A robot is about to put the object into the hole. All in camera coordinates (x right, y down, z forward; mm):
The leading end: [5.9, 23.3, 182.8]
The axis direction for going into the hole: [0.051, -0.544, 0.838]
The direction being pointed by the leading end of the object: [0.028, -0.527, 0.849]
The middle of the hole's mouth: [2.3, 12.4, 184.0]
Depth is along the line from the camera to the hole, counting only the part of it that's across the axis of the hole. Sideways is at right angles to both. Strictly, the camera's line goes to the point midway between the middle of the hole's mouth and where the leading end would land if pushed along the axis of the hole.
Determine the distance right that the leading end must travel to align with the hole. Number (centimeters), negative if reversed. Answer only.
-0.4

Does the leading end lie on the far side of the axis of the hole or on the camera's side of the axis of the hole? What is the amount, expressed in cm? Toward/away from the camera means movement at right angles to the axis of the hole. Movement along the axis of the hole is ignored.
Far side, 0.8 cm

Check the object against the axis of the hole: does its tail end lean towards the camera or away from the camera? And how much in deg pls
Towards, 1°

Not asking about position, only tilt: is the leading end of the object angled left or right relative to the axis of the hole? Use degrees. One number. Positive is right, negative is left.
-1
